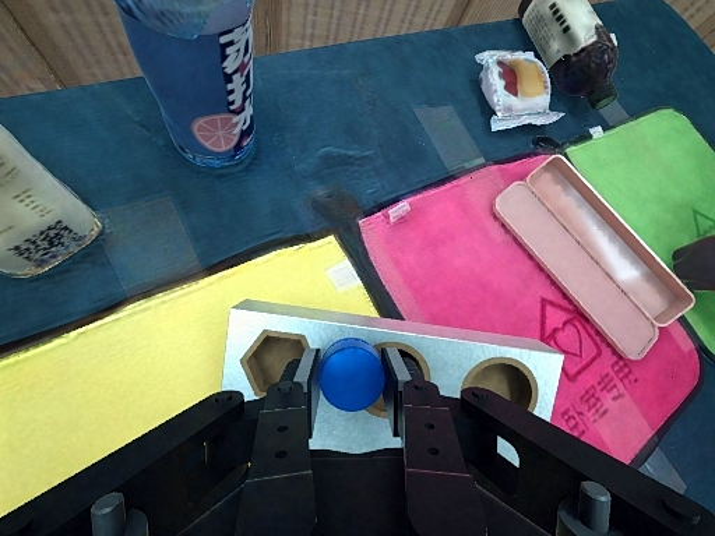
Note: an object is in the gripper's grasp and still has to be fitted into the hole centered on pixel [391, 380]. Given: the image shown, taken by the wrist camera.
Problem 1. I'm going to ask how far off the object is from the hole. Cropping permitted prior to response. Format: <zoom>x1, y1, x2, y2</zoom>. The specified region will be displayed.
<zoom>250, 220, 490, 460</zoom>
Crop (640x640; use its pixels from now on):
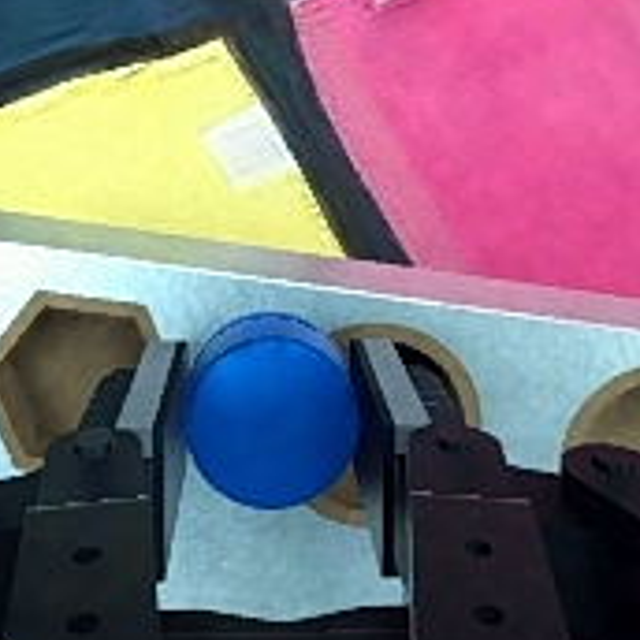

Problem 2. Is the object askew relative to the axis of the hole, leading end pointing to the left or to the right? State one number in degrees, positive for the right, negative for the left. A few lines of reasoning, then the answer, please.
Leading end at (269, 390)
10 mm back along its center line: (270, 410)
If it were straight, that would be at (269, 415)
The difference has a component of 1.4 px to the right
At about 5.82 px/mm, that's 1.4 / 5.82 = 0.2 mm
Its back end leans asin(0.2 / 10) = 1° that way, so its leading end points to the left
=> -1

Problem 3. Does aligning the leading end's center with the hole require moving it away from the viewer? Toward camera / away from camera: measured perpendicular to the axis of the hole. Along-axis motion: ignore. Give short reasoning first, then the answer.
Leading end at (269, 390), hole at (375, 427)
Gap along the axis ≈ 4.9 mm
Pushed straight in, it lands at (269, 380)
Its miss has a component of 62.2 px toward the viewer
Scale that way ≈ 5.05 px/mm
Offset = 62.2 / 5.05 = 12.3 mm
=> yes

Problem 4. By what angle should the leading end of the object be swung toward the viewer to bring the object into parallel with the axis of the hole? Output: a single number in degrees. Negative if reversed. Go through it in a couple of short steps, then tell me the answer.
If it were straight, the object would be seen about 23° from end-on
It's seen about 19° from end-on
Its back end leans 23 - 19 = 4° toward the viewer, so its leading end points away from the viewer
=> 4
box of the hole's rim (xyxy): [286, 340, 463, 511]
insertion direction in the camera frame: [-0.02, -0.10, 0.99]
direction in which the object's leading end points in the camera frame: [-0.03, -0.02, 1.00]
